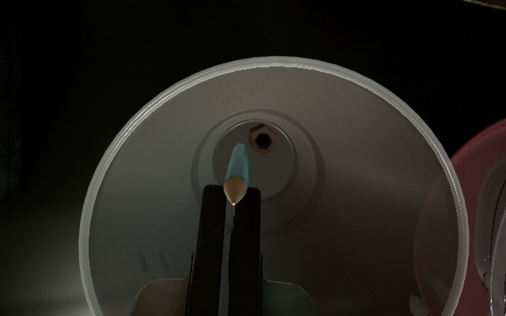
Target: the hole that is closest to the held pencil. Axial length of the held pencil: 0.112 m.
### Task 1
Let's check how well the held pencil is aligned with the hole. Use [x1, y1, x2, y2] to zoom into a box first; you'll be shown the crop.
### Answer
[180, 100, 290, 210]
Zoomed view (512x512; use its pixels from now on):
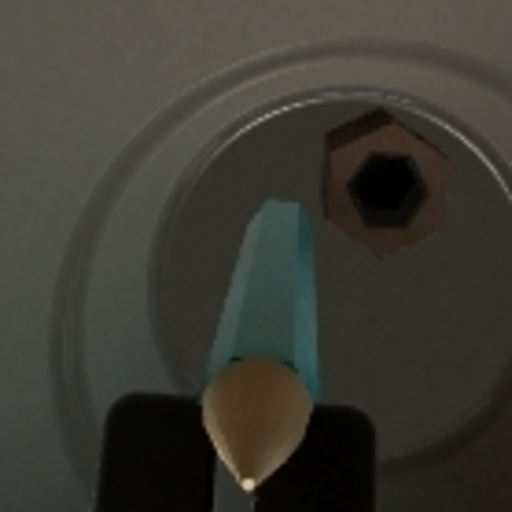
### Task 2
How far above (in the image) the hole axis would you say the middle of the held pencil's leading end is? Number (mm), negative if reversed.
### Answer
-1.2
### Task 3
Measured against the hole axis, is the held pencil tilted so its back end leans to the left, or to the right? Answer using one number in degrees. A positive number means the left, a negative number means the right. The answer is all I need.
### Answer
0
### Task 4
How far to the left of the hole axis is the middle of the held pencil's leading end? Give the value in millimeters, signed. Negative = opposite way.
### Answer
13.6
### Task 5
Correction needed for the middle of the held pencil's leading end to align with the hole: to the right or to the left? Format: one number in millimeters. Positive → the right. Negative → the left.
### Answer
13.6
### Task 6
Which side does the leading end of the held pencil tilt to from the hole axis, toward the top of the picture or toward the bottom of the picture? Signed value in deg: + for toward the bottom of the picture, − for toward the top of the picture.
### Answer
-1
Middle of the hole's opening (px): [388, 190]
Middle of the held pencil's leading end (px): [280, 229]
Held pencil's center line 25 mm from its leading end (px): [278, 265]
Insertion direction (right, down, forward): [-0.03, -0.14, 0.99]
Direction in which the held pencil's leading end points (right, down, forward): [-0.03, -0.16, 0.99]
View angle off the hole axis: 6°
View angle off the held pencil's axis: 8°
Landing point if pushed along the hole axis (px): [281, 200]
